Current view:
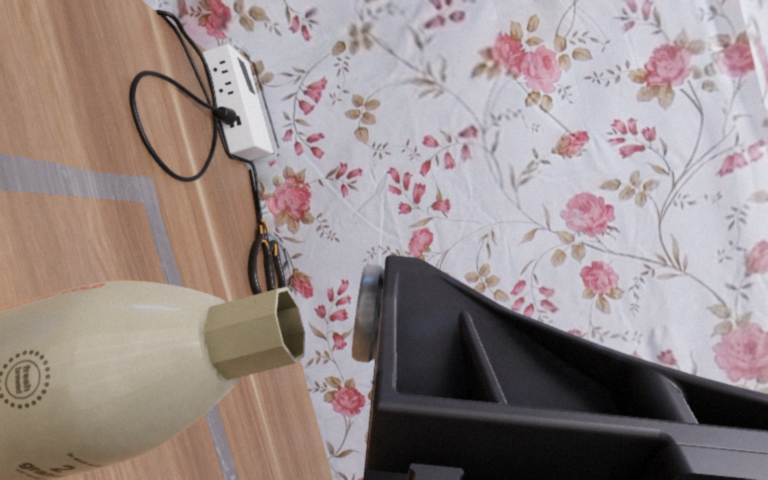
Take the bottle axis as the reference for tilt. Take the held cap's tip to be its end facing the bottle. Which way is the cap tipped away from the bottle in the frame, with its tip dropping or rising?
rising
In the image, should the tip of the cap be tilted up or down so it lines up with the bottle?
down
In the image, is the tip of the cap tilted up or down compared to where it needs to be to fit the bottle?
up
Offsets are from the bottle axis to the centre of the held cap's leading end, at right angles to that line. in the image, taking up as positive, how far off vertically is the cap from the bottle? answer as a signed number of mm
-2 mm
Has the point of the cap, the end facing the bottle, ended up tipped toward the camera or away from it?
Toward the camera
